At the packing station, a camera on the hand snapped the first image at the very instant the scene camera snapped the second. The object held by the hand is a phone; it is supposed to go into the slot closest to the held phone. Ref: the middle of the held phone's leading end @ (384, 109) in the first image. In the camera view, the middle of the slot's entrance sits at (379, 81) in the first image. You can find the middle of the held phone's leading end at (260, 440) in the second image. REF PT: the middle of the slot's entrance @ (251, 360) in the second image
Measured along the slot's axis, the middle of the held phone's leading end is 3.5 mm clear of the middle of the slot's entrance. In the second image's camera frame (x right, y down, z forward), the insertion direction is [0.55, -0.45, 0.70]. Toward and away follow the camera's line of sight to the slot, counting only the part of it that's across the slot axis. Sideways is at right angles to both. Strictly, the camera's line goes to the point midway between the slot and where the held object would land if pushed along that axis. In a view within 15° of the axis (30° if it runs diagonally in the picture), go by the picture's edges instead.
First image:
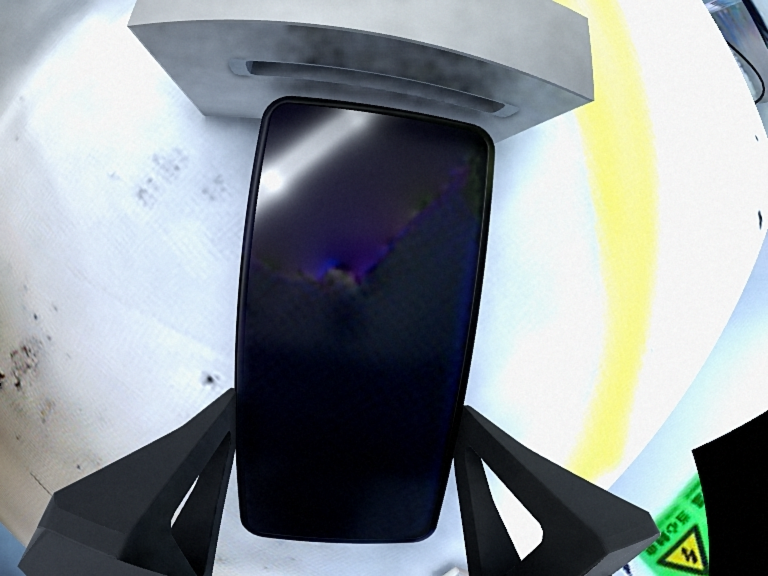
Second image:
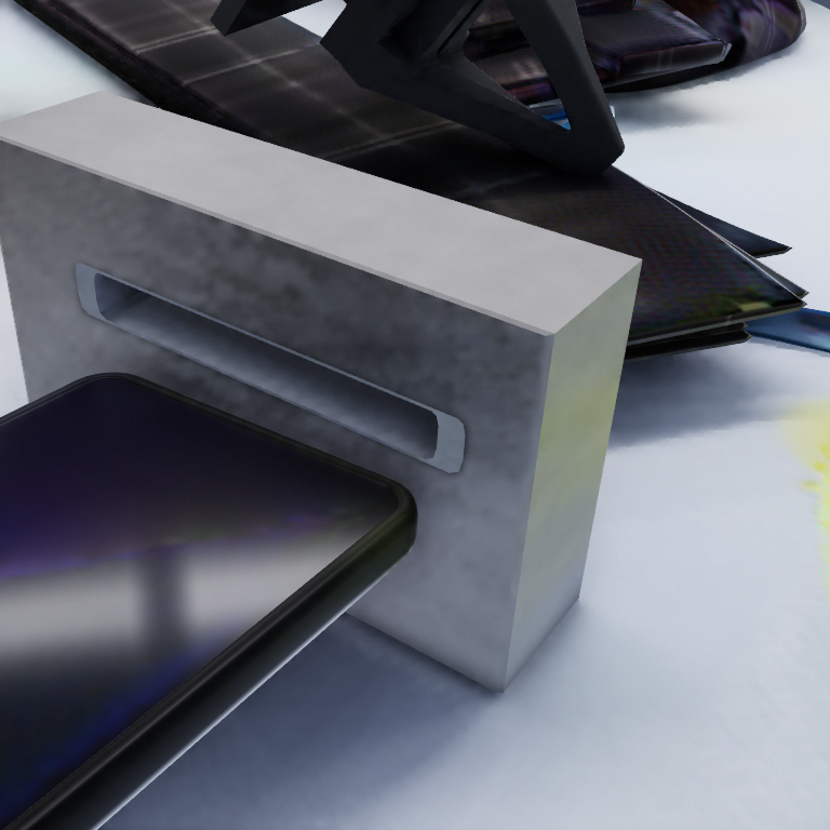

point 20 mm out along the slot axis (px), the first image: (372, 143)
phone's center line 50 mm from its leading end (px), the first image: (365, 259)
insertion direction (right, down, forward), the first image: [0.11, -0.99, -0.11]
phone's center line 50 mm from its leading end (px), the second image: (36, 582)
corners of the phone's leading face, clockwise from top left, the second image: (124, 365), (419, 484), (417, 526), (129, 403)
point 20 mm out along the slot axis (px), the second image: (172, 409)
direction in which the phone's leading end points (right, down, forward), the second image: [0.57, -0.41, 0.72]
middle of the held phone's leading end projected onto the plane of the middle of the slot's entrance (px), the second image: (272, 431)
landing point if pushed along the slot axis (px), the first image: (385, 100)

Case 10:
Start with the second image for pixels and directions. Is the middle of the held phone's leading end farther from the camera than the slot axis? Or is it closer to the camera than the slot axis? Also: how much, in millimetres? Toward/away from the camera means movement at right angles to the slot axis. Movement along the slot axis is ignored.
farther, 6.5 mm

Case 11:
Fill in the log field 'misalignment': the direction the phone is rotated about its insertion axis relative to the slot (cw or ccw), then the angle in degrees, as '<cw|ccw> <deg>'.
ccw 3.5

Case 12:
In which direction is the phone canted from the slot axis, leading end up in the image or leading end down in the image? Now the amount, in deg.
down, 2.2°

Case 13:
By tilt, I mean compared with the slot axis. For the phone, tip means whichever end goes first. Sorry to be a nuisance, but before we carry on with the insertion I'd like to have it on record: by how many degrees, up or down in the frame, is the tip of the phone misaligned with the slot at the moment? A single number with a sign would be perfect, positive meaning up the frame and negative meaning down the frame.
-2.2°

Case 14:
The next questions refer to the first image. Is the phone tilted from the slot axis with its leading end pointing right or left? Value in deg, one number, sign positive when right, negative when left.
0.7
